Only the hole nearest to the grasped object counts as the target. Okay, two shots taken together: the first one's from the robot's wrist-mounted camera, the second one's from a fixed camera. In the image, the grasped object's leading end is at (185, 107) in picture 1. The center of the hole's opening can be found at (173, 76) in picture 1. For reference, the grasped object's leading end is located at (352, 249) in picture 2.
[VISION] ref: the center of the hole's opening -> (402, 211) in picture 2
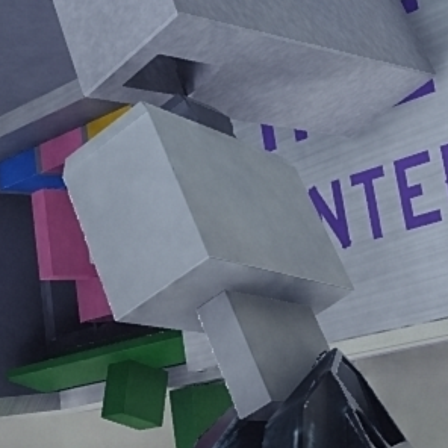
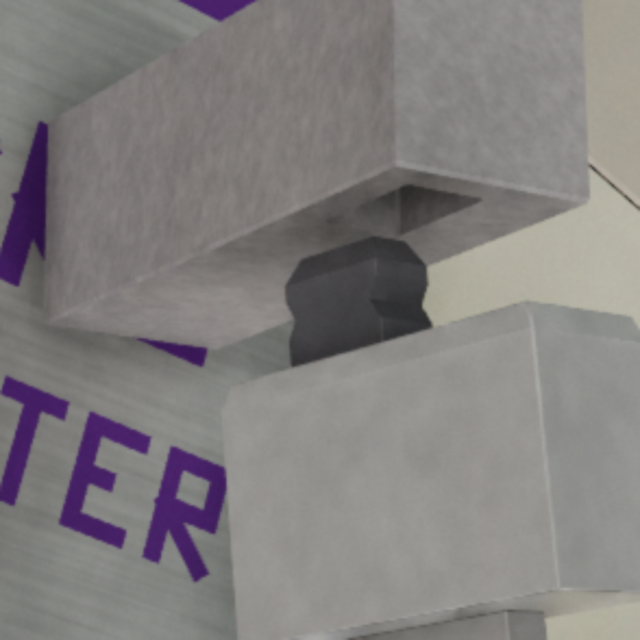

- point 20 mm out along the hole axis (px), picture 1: (209, 175)
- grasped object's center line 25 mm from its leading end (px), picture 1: (237, 226)
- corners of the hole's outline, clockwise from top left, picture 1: (121, 86), (158, 53), (223, 66), (186, 97)
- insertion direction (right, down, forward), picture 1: [-0.33, -0.84, 0.42]
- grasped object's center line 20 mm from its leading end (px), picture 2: (369, 433)
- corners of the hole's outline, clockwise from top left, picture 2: (321, 222), (407, 184), (486, 199), (398, 236)
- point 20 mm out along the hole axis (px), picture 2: (405, 394)
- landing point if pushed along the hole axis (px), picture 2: (352, 216)
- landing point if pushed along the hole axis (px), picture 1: (178, 90)
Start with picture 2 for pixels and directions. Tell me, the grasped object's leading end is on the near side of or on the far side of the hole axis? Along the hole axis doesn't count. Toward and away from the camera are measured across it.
far side
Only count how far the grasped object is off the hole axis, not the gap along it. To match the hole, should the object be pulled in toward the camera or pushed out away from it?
Pulled in
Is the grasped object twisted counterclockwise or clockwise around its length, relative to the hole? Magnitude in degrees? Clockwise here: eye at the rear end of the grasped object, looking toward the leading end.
11.2° clockwise
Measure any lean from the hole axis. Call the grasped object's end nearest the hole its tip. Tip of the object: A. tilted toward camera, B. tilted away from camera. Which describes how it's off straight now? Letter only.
A
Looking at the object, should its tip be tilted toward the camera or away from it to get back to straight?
away
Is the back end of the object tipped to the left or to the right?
right
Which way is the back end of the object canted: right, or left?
It's canted right.
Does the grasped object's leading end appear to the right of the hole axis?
no
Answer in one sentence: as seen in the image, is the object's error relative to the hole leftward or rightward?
Its error is leftward.
